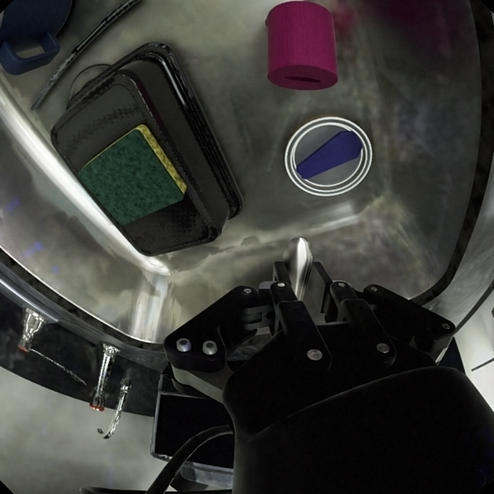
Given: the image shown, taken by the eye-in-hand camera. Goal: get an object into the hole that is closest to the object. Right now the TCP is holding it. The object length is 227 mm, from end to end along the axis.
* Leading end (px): (300, 237)
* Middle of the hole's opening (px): (302, 79)
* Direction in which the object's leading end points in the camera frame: [0.04, -0.95, -0.30]
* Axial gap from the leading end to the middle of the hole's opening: 107 mm
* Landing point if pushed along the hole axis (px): (306, 82)
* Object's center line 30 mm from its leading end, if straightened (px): (296, 276)
